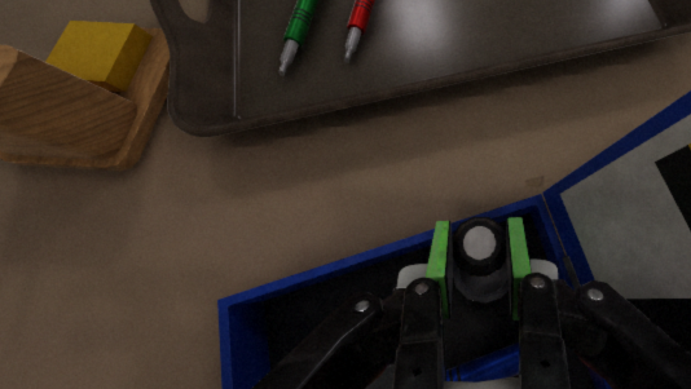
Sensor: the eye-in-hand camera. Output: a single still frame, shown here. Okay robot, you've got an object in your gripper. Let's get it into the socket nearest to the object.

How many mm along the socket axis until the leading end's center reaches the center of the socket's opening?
Hard to tell when looking along the axis: probably 19 to 40 mm. A look from the side would help.

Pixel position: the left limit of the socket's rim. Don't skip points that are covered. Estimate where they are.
[457, 267]

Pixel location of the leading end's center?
[480, 248]

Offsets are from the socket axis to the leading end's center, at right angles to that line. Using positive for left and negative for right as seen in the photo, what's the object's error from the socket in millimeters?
+1 mm

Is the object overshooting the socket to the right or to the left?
left

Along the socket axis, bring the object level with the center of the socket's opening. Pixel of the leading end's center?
[481, 250]

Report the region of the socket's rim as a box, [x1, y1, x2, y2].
[457, 240, 509, 296]

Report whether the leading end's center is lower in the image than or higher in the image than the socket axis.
Higher

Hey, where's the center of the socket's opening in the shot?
[483, 267]

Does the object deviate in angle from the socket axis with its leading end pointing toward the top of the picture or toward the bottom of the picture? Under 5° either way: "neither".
neither

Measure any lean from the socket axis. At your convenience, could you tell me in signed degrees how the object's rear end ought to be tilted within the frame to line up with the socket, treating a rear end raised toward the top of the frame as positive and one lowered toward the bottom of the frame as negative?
-3°

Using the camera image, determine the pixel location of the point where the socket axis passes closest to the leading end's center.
[483, 268]

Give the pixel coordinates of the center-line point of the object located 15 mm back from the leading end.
[480, 245]
